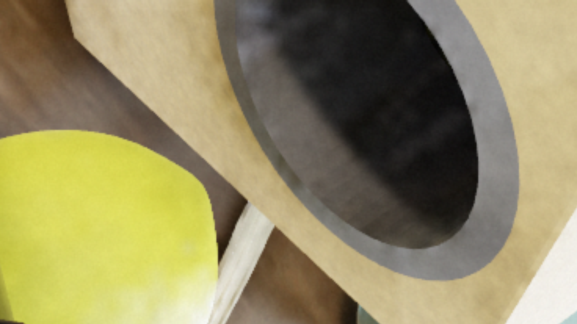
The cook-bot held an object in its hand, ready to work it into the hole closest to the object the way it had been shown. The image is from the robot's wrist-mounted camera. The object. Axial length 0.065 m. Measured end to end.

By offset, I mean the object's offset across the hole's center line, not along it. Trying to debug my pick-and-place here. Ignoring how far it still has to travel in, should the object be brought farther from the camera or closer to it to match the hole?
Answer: Closer
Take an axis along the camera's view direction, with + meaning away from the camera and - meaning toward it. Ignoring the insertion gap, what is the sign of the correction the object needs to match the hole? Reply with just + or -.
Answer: -
